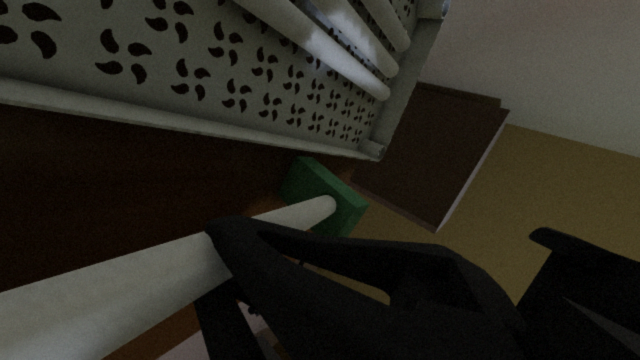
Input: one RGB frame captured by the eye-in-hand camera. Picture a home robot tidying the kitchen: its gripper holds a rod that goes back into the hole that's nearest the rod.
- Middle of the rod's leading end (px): (326, 205)
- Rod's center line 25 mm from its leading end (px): (316, 209)
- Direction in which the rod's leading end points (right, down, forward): [0.32, -0.03, 0.95]
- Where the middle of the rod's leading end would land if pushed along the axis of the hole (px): (329, 204)
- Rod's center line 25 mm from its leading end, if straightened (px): (307, 208)

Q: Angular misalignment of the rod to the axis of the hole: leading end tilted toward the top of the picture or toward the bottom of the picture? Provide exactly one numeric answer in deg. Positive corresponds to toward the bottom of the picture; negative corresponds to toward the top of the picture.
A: -4

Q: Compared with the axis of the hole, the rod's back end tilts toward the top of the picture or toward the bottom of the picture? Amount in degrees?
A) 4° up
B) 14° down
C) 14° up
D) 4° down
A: D

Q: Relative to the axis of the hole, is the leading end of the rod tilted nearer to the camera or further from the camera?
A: Further

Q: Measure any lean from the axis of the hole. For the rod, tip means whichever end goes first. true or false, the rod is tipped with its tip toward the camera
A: false

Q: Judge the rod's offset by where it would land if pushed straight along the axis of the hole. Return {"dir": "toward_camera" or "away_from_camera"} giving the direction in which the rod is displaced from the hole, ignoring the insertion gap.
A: {"dir": "toward_camera"}
